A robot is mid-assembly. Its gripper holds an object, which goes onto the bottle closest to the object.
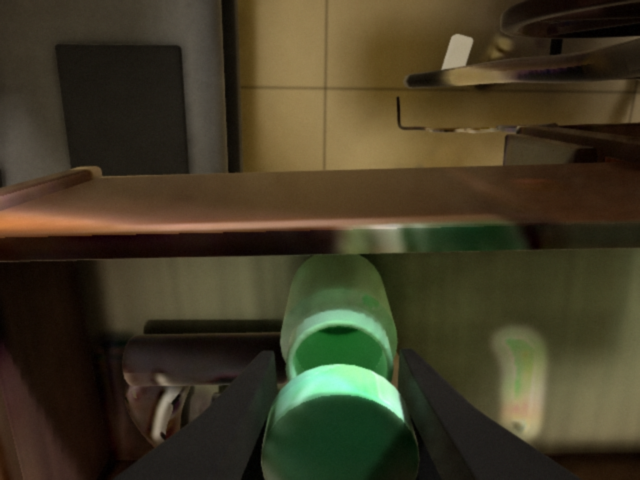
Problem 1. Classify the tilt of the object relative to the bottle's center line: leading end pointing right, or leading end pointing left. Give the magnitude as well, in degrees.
left, 1 degree
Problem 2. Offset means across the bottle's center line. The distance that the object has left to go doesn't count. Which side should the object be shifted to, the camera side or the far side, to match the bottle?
The camera side, 5.1 mm.
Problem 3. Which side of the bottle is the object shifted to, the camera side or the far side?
The far side, 5.1 mm.
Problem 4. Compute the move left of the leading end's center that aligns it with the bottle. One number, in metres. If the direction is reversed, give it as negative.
-0.0005
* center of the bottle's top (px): (339, 370)
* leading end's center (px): (338, 426)
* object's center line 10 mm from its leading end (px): (339, 460)
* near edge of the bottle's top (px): (338, 320)
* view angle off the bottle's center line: 31 degrees
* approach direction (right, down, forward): [0.02, -0.28, 0.96]
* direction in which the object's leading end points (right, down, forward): [0.01, -0.27, 0.96]
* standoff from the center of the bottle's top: 0.0128 m
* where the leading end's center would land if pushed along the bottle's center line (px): (337, 390)
